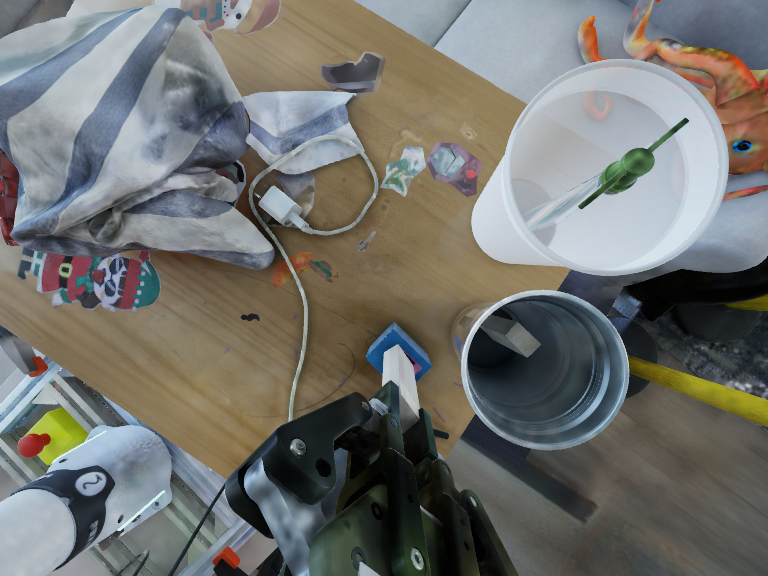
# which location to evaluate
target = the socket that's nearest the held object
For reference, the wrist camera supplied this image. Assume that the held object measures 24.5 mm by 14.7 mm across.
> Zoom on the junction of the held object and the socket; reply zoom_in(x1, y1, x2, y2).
zoom_in(350, 320, 470, 440)
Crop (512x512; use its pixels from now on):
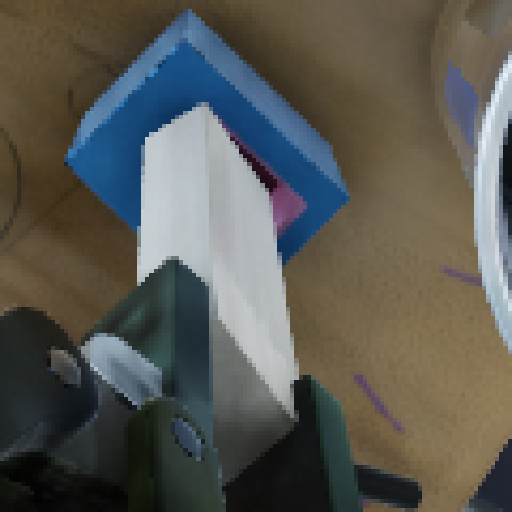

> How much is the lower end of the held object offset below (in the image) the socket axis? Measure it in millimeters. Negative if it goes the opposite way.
-5.2

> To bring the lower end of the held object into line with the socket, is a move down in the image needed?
yes

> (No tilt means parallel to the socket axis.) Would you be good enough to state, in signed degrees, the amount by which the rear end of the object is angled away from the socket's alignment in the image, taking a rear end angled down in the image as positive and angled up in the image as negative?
+12°

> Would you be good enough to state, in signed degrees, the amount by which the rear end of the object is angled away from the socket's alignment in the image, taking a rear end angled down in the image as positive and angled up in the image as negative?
+12°

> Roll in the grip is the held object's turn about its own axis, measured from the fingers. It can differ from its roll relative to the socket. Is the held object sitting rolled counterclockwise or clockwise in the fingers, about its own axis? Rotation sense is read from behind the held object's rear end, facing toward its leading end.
clockwise

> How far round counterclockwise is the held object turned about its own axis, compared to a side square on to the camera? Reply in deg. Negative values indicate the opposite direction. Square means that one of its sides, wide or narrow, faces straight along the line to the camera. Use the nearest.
30

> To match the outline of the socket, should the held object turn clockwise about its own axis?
no

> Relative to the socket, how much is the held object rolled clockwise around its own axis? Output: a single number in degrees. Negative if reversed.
13

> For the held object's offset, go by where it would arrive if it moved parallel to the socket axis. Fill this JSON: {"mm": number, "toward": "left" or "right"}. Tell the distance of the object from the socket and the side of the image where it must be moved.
{"mm": 4.3, "toward": "right"}

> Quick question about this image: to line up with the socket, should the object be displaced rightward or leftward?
It should be displaced rightward.

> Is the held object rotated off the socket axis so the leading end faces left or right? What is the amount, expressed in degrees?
2° left

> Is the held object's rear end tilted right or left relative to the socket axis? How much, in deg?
2° right

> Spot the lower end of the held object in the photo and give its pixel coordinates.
(207, 166)

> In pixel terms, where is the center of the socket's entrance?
(228, 187)

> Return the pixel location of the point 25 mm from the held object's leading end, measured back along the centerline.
(210, 228)

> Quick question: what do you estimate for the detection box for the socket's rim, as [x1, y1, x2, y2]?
[155, 114, 301, 259]

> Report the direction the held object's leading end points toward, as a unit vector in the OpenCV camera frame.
[0.02, -0.22, 0.98]

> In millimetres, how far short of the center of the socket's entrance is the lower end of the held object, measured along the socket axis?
Can't tell exactly at this size: roughly 0 to 14 mm. A closer look would help.

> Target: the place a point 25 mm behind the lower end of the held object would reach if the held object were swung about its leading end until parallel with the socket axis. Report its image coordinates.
(206, 202)

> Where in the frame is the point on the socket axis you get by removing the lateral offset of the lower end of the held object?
(228, 192)
